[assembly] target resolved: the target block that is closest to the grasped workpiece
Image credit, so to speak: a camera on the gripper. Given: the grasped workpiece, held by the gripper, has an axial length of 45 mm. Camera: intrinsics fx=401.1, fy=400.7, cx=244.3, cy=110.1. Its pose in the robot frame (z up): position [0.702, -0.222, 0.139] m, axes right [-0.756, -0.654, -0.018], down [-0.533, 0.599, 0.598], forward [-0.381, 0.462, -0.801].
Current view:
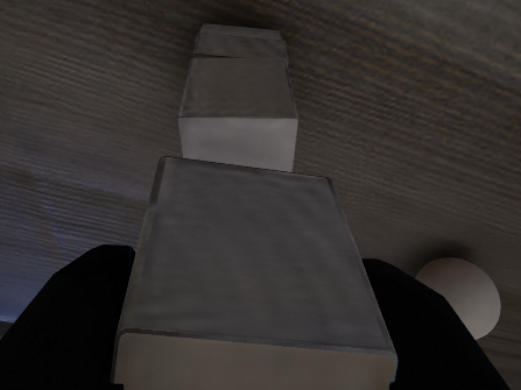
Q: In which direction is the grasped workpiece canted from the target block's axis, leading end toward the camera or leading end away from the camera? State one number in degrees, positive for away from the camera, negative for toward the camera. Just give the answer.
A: 11
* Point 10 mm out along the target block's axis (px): (237, 187)
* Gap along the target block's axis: 3.1 cm
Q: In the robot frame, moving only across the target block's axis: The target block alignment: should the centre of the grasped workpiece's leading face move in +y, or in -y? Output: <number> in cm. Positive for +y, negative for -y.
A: 1.0
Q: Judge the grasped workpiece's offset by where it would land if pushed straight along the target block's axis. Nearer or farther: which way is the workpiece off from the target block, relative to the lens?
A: Nearer
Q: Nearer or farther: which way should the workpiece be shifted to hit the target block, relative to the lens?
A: Farther
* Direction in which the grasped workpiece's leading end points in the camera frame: [0.01, -0.44, 0.90]
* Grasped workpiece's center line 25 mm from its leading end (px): (233, 362)
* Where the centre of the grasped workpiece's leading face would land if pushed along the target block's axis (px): (241, 125)
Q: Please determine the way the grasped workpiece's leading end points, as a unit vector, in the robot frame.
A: [-0.11, 0.15, -0.98]
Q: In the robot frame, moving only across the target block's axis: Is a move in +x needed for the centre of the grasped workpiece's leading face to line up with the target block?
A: No
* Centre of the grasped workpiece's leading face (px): (237, 229)
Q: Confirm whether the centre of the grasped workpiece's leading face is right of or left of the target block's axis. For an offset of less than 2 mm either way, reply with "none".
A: none
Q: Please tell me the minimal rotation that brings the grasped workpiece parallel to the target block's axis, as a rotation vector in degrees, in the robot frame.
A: [-8, -7, 0]
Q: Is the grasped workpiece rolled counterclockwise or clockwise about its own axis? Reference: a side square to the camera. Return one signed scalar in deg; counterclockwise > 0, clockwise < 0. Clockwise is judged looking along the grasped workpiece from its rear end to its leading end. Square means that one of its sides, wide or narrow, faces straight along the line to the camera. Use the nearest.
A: -5
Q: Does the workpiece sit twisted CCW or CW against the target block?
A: It sits twisted 7° CW.
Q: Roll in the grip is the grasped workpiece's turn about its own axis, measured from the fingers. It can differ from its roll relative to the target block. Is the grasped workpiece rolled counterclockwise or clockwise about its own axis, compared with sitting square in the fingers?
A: Clockwise
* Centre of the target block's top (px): (238, 159)
